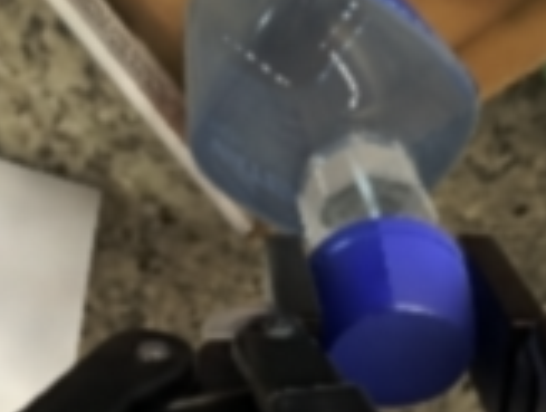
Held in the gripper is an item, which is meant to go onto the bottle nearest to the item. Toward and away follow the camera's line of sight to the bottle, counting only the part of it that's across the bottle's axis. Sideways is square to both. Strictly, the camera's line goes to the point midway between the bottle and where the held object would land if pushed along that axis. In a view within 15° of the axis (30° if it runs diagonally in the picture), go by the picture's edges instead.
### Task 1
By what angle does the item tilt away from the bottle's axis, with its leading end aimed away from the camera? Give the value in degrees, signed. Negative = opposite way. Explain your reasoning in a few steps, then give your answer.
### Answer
If it were straight, the item would be seen about 35° from end-on
It's seen about 44° from end-on
Its back end leans 44 - 35 = 9° farther from the camera, so its leading end points closer to the camera
=> -9
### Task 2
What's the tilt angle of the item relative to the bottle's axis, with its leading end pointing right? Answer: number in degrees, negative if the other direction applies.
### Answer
5
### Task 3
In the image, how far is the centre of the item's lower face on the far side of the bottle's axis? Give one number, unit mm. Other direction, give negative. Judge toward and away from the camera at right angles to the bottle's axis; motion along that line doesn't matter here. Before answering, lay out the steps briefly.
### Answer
Leading end at (381, 277), bottle at (372, 227)
Gap along the axis ≈ 6.5 mm
Pushed straight on, it lands at (374, 259)
Its miss has a component of 30.7 px farther from the camera
Scale that way ≈ 4.24 px/mm
Offset = 30.7 / 4.24 = 7.2 mm
=> 7.2
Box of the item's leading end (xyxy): [299, 213, 462, 333]
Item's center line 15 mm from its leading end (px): (392, 334)
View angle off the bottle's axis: 32°
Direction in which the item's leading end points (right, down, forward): [-0.01, -0.62, 0.79]
